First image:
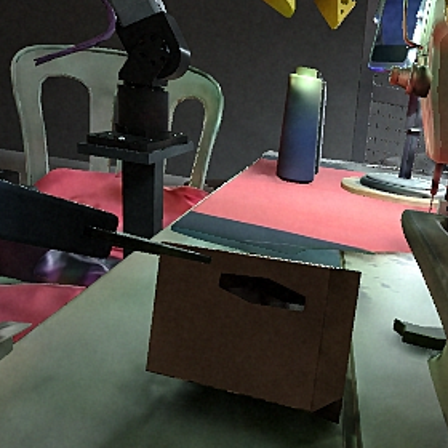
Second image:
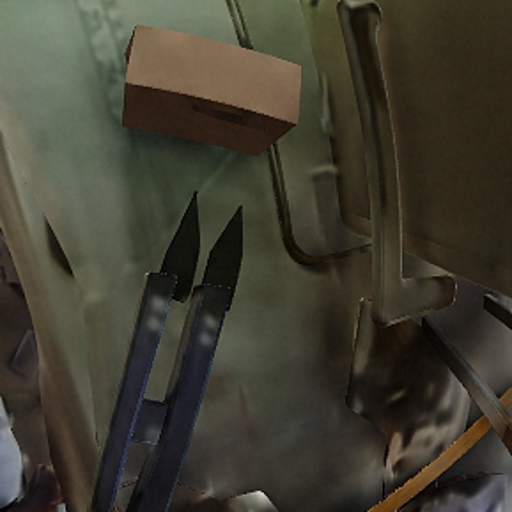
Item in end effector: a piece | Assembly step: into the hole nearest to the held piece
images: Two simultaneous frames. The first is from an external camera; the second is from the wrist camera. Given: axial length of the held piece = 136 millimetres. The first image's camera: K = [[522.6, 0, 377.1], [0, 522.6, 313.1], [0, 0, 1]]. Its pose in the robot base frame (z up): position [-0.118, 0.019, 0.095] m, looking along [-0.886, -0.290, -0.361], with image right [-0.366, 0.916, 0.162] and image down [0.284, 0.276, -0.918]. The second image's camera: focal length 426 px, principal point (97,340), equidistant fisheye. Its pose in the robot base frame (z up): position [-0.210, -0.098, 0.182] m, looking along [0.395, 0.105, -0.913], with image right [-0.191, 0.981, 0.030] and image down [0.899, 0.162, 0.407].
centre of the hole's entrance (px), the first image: (260,291)
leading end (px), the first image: (185,256)
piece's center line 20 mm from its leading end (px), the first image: (109,237)
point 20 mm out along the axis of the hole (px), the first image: (217,289)
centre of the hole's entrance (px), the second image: (231,117)
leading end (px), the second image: (218,197)
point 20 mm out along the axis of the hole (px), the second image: (223,172)
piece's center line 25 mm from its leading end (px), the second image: (200,276)
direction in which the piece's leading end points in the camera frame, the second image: [0.26, -0.97, -0.05]
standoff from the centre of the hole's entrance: 30 mm
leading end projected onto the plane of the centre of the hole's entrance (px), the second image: (231,108)
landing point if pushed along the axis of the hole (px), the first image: (258,264)
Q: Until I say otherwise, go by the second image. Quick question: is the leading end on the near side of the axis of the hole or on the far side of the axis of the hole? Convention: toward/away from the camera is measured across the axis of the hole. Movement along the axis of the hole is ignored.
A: near side
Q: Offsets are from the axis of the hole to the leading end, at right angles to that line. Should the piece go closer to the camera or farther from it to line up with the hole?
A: Farther
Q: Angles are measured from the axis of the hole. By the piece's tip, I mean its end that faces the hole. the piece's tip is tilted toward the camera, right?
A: no
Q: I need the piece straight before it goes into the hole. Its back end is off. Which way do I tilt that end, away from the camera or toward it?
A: Away from the camera.
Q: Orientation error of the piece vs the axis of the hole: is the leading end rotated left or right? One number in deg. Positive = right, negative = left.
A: 3
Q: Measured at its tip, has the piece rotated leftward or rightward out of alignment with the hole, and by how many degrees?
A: Rightward, 3°
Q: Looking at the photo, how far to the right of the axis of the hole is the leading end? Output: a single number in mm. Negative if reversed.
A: 0
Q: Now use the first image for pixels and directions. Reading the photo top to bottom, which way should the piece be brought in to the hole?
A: Toward the bottom
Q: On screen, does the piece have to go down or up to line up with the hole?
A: Down
